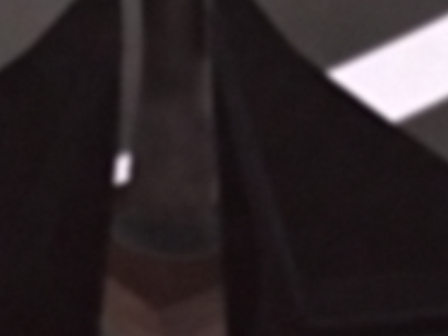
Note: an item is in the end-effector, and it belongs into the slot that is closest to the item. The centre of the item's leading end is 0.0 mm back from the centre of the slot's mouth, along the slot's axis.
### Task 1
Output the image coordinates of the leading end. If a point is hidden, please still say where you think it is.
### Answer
(170, 219)
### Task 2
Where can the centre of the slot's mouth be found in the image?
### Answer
(169, 232)
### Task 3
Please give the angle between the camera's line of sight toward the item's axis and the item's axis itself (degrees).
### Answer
31
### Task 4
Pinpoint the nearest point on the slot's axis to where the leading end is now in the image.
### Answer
(169, 232)
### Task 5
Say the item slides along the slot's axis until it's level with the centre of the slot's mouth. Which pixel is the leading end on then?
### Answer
(170, 219)
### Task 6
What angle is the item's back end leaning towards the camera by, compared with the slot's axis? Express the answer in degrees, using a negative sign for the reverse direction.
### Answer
-5
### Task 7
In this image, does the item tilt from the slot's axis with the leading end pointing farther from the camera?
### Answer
No
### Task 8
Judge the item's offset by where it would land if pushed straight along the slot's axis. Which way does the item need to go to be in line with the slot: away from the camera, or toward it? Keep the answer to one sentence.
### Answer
It needs to go toward the camera.
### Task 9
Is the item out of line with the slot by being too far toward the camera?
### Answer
No
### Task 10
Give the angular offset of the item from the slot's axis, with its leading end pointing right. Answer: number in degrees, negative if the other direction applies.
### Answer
-1
